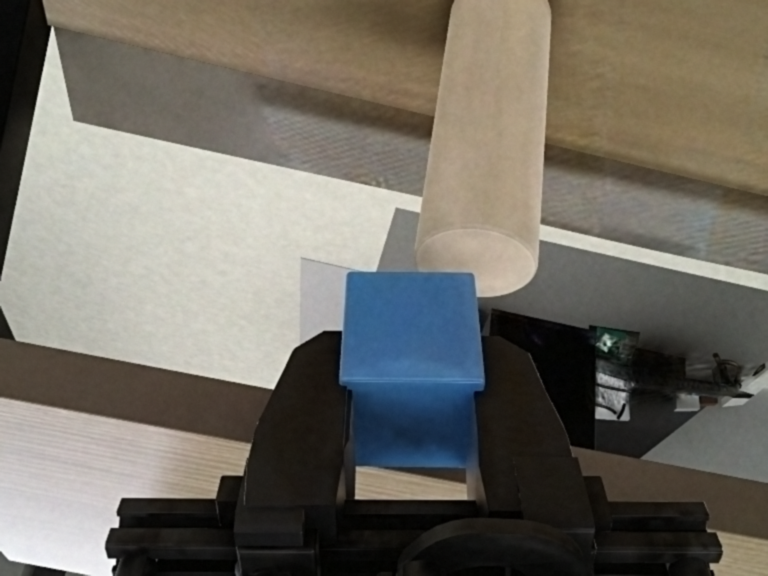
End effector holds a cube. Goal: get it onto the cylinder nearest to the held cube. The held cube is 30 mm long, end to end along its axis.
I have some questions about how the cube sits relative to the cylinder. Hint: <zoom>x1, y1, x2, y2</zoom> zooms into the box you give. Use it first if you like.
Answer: <zoom>170, 150, 580, 560</zoom>
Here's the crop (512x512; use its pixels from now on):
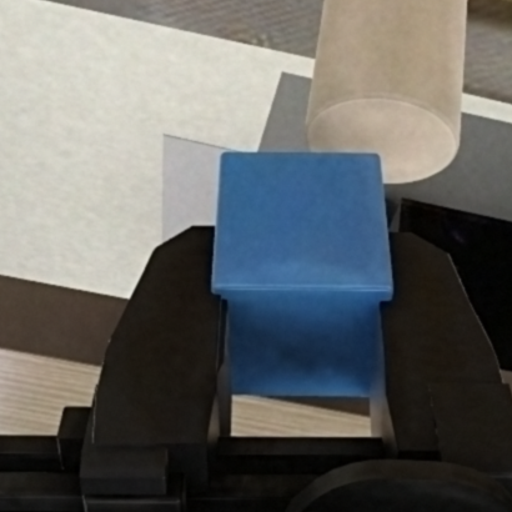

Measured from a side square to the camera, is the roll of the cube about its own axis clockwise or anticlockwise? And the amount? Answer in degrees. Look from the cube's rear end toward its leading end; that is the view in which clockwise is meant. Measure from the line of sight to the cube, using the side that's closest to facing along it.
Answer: clockwise, 2 deg

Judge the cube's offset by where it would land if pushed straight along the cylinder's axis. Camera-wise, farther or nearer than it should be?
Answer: Nearer

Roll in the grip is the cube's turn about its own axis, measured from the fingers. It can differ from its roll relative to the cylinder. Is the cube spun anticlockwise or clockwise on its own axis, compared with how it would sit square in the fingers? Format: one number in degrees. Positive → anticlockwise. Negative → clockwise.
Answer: 0

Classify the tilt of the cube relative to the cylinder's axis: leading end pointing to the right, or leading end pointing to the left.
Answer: left

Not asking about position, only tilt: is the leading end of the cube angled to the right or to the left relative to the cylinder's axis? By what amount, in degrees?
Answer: left, 7 deg

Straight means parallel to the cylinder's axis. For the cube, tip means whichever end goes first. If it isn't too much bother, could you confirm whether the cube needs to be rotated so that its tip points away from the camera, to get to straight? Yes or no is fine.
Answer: No

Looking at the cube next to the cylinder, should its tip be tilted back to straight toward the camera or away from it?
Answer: Its tip should be tilted back toward the camera.

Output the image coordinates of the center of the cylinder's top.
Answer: [380, 144]

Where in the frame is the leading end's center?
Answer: [298, 209]

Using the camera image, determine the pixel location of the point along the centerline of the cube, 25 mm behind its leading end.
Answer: [299, 321]

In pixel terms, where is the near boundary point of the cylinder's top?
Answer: [388, 97]

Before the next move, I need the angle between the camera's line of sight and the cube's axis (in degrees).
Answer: 46 deg

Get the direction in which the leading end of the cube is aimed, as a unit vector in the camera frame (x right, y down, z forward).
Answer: [0.01, -0.69, 0.72]

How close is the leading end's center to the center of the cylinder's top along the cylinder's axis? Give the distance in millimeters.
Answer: 20.1 mm

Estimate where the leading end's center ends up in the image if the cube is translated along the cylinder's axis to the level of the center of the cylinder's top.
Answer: [312, 118]

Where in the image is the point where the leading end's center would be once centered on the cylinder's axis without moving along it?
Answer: [371, 235]
